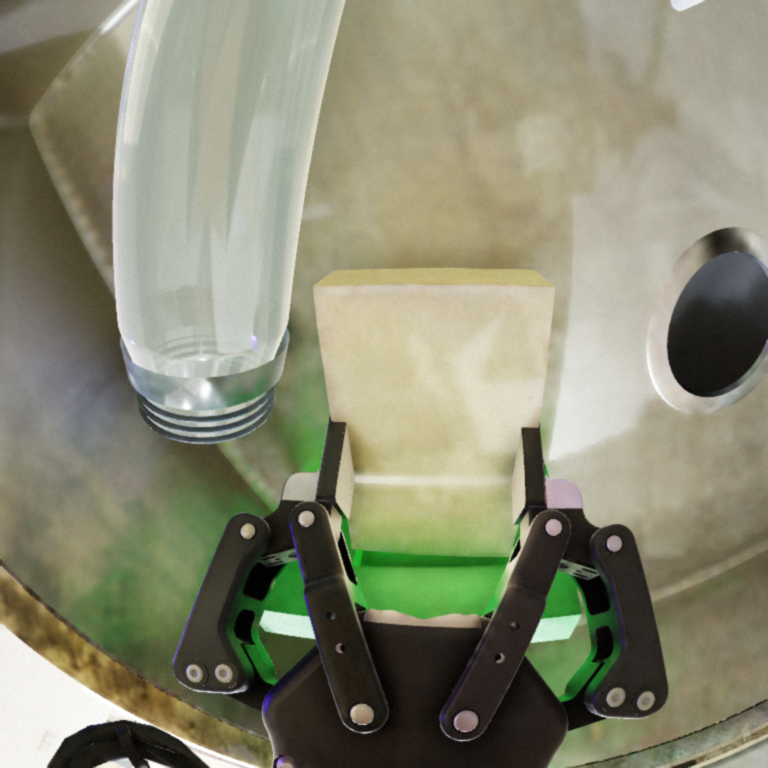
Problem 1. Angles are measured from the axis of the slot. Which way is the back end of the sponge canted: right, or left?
It's canted right.
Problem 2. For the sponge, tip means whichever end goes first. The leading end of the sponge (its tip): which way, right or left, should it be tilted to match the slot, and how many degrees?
Right, 4°
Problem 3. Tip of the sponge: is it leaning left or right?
Left.
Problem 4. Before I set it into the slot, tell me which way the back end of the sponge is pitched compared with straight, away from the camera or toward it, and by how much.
Away from the camera by 3°
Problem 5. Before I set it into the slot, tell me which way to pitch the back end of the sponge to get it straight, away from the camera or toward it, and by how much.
Toward the camera by 3°
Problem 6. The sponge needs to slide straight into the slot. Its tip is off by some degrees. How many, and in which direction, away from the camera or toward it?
3 degrees, toward the camera.
